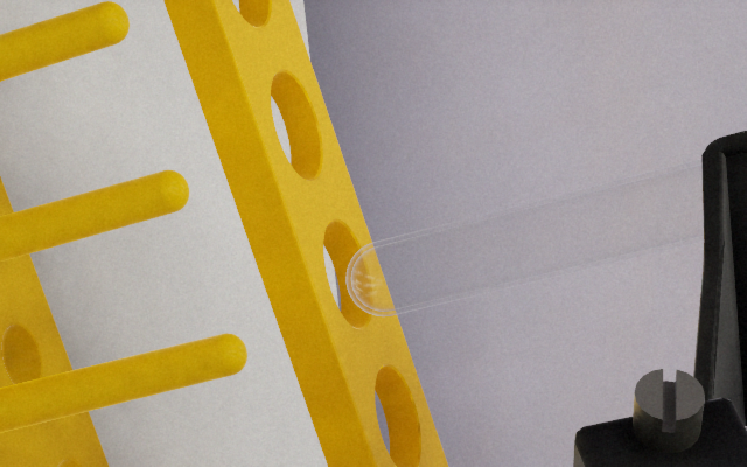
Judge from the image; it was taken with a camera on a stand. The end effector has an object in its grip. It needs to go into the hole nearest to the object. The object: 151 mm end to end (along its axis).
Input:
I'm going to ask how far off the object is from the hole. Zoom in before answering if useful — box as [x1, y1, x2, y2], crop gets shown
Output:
[230, 97, 600, 467]
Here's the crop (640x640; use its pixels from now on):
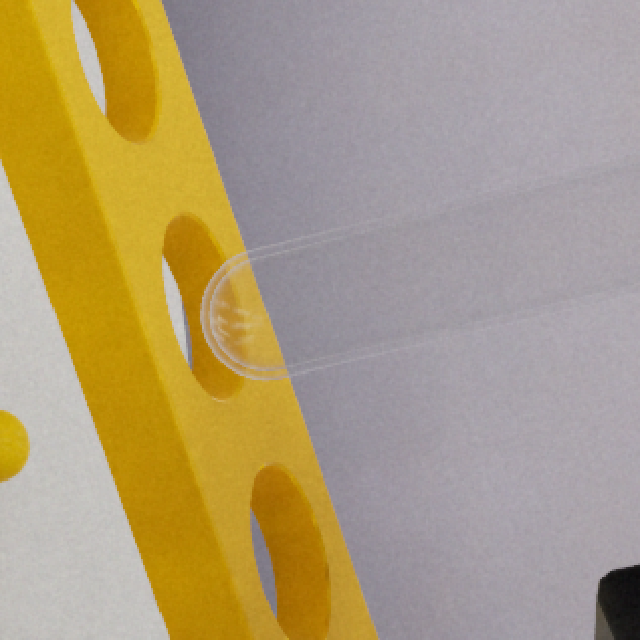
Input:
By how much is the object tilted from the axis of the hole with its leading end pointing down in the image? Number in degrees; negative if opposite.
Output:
0
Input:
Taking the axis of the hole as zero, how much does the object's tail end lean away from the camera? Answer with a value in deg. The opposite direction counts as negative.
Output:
0
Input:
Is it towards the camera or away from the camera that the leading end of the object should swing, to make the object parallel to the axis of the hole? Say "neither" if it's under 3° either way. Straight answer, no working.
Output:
neither
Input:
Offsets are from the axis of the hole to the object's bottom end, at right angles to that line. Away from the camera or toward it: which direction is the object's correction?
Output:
Away from the camera.
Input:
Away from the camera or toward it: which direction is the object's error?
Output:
Toward the camera.
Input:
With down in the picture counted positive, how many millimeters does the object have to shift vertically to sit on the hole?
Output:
-2.5 mm
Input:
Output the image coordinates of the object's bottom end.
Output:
[207, 328]
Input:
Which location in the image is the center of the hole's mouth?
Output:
[205, 306]
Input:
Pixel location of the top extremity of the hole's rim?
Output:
[181, 213]
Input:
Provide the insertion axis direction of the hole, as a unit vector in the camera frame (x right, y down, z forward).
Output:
[-0.91, 0.24, 0.35]
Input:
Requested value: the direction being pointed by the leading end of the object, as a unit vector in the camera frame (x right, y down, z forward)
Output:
[-0.90, 0.23, 0.36]
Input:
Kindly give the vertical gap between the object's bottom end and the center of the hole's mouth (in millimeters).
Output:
2.9 mm
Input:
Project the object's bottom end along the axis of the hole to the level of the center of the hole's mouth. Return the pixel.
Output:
[184, 334]
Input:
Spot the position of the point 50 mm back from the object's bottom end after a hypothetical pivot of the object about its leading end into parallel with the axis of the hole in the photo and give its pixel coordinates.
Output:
[620, 224]
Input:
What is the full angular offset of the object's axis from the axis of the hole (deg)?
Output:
1°
